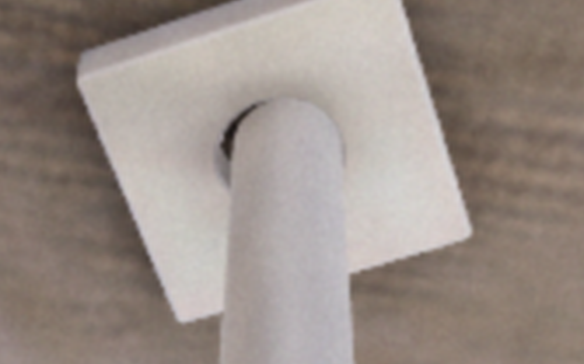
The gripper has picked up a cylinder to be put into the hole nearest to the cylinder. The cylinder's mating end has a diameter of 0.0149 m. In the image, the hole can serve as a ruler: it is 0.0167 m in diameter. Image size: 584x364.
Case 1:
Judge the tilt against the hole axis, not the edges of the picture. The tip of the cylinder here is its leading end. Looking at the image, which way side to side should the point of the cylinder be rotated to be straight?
Left

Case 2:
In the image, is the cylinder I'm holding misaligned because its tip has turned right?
Yes

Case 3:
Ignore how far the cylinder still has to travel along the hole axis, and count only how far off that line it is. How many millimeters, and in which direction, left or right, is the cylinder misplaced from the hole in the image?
1.1 mm, right

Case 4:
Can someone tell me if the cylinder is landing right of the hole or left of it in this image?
It's landing right of it.

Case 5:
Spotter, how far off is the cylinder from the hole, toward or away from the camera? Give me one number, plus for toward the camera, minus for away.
+3.2 mm

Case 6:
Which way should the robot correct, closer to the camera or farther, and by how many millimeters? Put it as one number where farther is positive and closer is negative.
+3.2 mm

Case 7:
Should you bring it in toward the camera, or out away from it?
Out away from it
